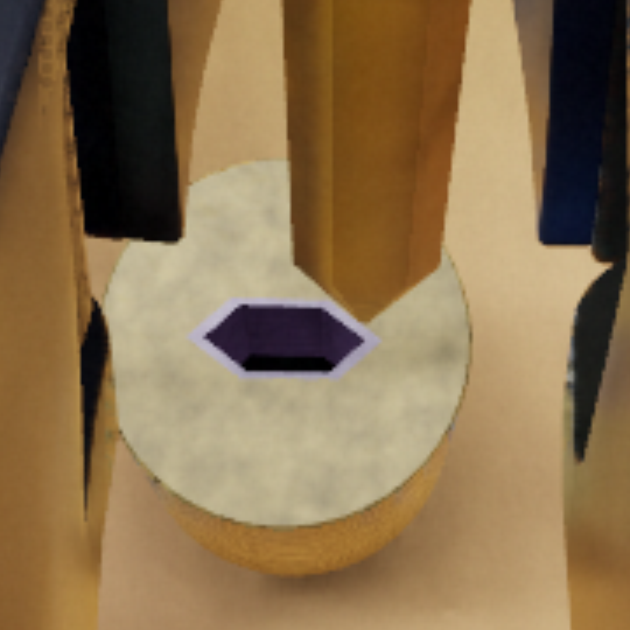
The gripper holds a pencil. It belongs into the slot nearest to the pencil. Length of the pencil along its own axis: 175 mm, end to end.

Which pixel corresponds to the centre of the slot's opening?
(284, 339)
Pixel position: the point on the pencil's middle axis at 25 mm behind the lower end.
(368, 225)
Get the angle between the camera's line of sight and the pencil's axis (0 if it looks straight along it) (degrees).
18
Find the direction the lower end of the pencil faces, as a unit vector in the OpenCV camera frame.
[-0.02, 0.41, 0.91]
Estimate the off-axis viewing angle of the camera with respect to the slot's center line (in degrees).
10
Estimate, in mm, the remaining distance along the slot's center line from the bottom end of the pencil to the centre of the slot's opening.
Can't tell exactly from nearly end-on: roughly 4 to 29 mm. A look from the side would help.
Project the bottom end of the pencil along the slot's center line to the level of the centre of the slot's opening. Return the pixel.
(363, 343)
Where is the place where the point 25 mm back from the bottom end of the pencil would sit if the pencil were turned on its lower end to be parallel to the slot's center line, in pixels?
(367, 267)
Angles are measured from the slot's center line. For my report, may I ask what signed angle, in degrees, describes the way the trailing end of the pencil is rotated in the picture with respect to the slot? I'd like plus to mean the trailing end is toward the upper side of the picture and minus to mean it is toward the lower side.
+8°
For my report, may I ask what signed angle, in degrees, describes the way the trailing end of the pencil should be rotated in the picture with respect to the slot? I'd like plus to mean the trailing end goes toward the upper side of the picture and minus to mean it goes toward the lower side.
-8°
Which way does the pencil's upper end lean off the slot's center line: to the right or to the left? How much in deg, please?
0°
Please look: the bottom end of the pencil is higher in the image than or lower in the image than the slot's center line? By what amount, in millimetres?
0.4 mm lower
